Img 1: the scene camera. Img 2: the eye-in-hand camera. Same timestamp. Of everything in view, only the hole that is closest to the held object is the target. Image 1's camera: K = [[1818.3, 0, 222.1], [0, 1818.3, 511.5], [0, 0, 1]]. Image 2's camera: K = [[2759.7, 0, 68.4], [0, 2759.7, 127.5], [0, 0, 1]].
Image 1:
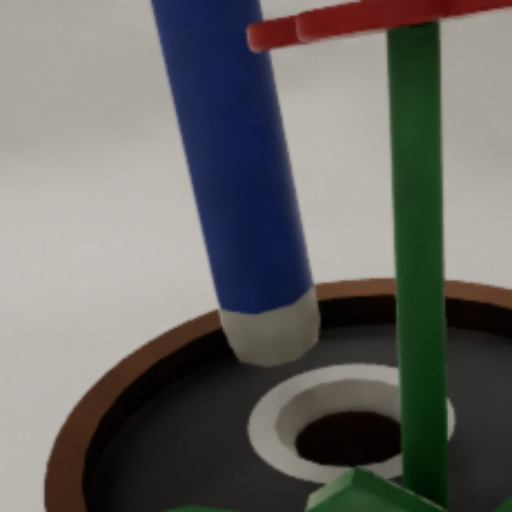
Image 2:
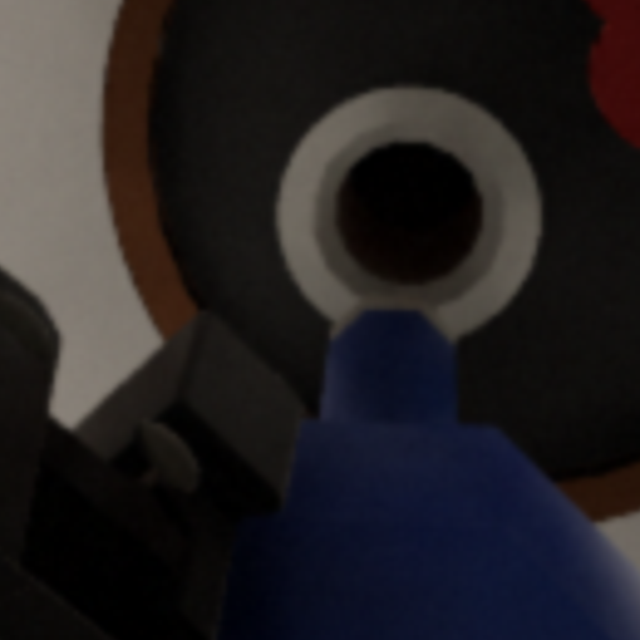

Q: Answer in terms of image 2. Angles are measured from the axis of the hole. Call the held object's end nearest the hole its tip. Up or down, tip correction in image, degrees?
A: Down 7°
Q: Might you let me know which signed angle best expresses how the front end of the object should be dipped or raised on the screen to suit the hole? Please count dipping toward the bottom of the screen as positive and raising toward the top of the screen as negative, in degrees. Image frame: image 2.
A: +7°
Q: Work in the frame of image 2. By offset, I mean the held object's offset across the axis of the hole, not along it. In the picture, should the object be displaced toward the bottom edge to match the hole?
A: No
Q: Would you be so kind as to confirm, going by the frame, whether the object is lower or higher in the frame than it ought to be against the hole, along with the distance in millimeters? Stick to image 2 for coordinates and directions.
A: Lower, 9.6 mm
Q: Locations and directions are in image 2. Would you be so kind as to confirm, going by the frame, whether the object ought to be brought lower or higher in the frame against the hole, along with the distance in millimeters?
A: Higher, 9.6 mm
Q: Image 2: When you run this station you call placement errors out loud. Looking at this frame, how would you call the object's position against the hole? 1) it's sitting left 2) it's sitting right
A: 1
